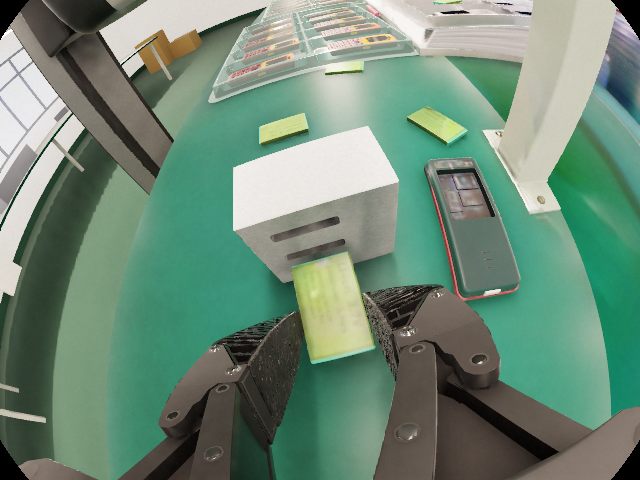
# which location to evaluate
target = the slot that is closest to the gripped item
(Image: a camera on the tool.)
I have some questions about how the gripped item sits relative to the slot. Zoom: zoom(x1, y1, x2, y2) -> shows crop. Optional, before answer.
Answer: zoom(210, 170, 410, 370)
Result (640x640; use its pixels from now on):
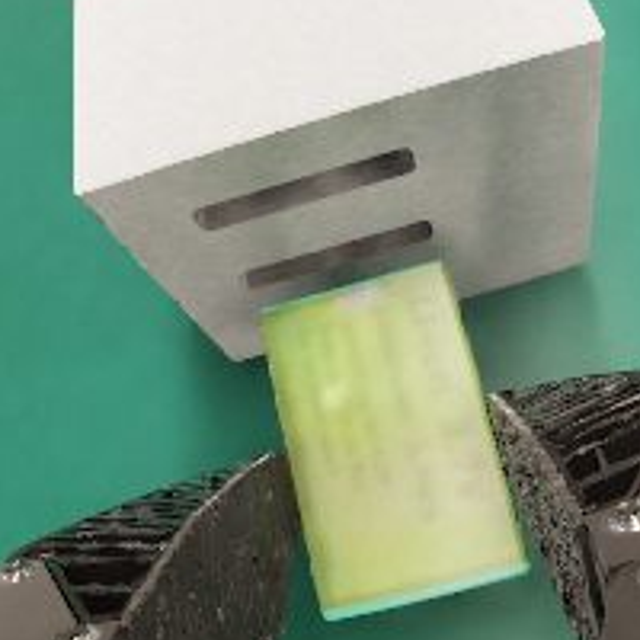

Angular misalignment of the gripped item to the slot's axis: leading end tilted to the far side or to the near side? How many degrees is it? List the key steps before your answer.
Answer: If it were straight, the gripped item would be seen about 63° from end-on
It's seen about 69° from end-on
Its rear end leans 69 - 63 = 6° to the far side, so its leading end points to the near side
Answer: 6 degrees to the near side

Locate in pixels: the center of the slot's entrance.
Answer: (335, 256)

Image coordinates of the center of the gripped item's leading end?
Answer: (352, 288)

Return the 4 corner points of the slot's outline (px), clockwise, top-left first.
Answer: (234, 274), (429, 218), (434, 237), (247, 291)

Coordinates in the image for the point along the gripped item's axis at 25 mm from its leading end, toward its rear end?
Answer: (384, 420)

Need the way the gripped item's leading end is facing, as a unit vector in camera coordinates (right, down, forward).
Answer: [-0.22, -0.88, 0.43]
